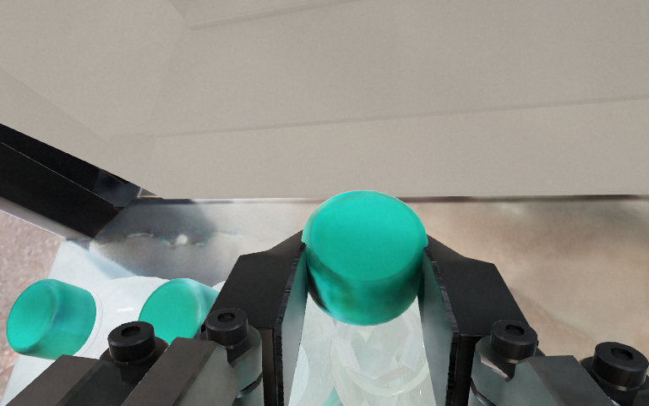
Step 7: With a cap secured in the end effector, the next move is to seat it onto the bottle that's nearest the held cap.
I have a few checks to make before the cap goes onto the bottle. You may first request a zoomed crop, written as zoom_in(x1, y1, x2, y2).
zoom_in(230, 116, 520, 406)
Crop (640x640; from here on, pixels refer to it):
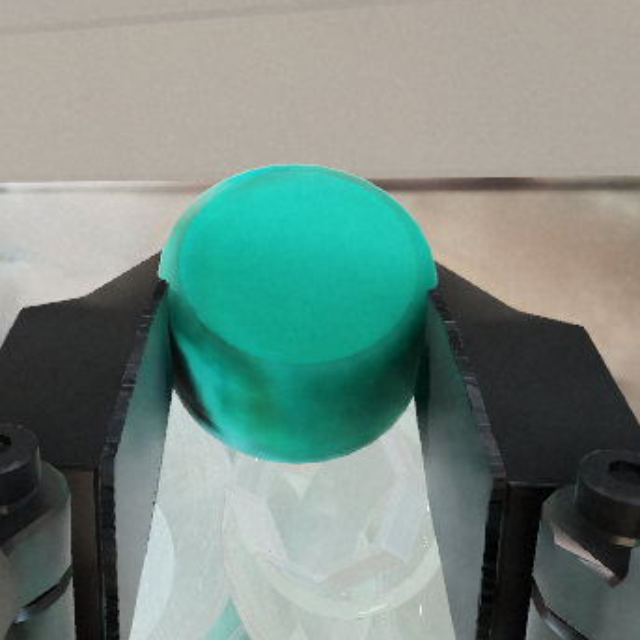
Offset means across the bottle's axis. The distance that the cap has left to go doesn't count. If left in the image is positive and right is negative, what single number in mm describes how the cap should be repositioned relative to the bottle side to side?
+3.8 mm
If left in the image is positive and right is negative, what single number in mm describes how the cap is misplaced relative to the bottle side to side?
-3.8 mm
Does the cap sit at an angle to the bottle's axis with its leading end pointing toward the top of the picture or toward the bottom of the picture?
down
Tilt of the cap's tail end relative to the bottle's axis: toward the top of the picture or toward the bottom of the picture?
up
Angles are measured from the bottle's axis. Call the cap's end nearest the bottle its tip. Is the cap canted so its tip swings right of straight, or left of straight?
Left
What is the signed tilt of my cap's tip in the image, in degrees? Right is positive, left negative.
-19°
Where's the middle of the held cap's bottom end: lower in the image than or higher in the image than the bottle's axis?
higher
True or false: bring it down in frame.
True
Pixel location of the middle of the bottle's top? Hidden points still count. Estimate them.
(313, 481)
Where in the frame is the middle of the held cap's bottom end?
(292, 347)
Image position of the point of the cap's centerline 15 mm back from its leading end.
(296, 275)
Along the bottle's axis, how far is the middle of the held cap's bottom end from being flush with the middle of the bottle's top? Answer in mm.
20.1 mm
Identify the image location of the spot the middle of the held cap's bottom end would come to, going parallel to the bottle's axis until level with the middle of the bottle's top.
(336, 389)
